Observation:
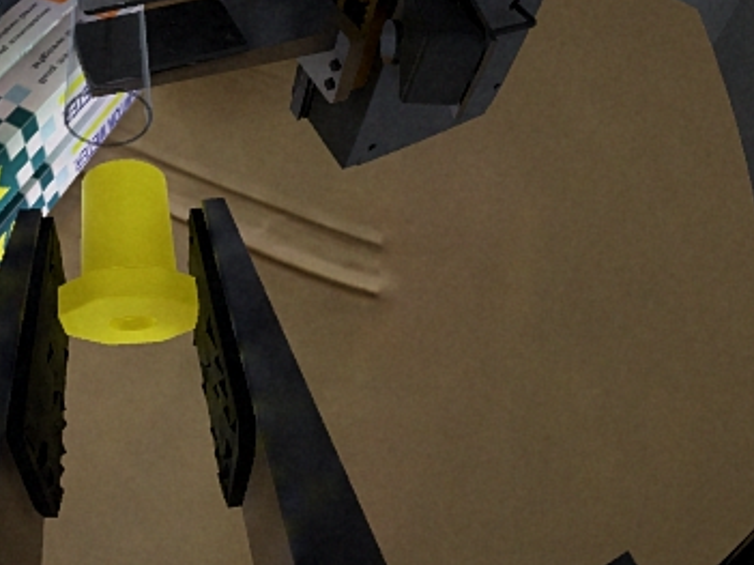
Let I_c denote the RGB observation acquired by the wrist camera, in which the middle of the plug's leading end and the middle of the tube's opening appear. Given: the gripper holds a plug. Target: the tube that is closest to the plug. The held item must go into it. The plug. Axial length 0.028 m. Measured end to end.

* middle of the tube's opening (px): (108, 119)
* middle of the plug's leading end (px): (123, 182)
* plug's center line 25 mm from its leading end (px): (130, 304)

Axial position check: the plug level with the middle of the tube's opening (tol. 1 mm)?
no
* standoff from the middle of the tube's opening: 16.4 mm
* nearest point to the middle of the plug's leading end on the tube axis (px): (108, 183)
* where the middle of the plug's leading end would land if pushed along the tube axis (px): (121, 119)

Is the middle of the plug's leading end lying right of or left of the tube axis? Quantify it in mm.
right, 2.9 mm

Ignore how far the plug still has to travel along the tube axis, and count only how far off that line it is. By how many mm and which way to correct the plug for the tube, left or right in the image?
2.9 mm left
